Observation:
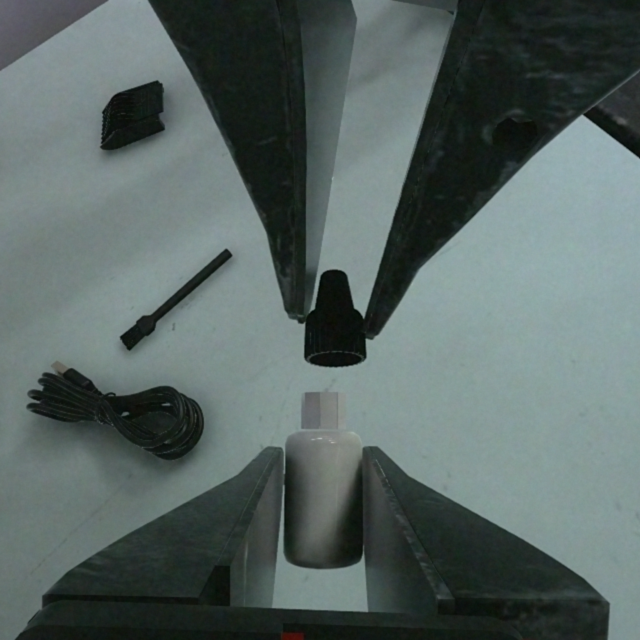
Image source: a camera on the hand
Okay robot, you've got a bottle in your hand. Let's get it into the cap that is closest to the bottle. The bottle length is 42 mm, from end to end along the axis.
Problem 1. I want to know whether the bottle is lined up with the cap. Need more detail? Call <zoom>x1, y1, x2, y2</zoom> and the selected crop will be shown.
<zoom>210, 270, 450, 510</zoom>
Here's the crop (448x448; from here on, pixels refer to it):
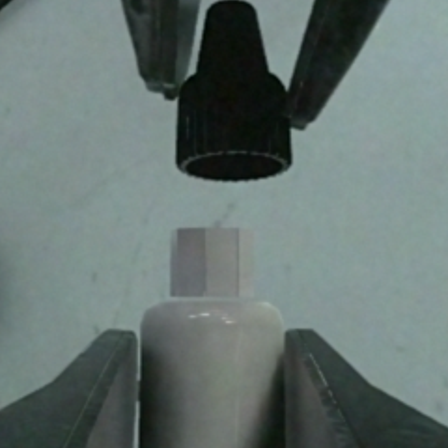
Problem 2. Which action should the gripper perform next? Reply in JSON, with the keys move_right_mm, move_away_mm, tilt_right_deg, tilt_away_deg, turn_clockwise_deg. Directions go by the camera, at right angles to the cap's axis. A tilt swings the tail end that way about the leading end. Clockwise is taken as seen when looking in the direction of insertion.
{"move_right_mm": 3.1, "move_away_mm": -9.3, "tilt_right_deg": 1, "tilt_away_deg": -8, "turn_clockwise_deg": 0}
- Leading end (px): (212,230)
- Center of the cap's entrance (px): (234,167)
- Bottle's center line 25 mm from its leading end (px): (211,414)
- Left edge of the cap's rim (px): (184,168)
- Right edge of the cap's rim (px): (283,167)
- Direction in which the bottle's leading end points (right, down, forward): [0.00, -0.98, 0.21]
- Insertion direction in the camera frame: [-0.01, -0.94, 0.35]
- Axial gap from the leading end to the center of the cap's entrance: 6.5 mm
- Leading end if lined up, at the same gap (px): (234,214)
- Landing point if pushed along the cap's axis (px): (211,186)
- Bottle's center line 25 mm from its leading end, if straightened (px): (213,414)
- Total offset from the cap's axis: 9.8 mm
